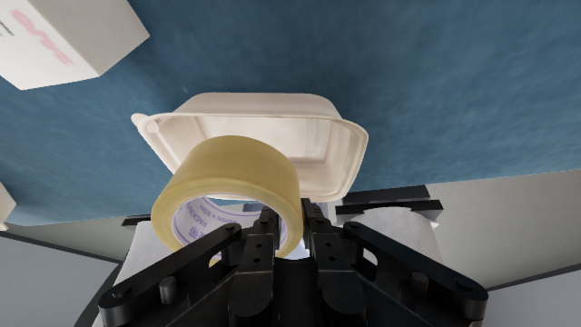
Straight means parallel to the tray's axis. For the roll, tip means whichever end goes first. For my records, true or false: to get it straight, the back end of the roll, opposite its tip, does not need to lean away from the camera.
False

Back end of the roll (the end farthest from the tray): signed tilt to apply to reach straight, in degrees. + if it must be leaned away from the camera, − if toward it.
16°

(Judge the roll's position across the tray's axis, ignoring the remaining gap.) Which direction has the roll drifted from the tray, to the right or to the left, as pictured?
It has drifted to the left.

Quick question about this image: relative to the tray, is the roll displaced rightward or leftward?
It's displaced leftward.
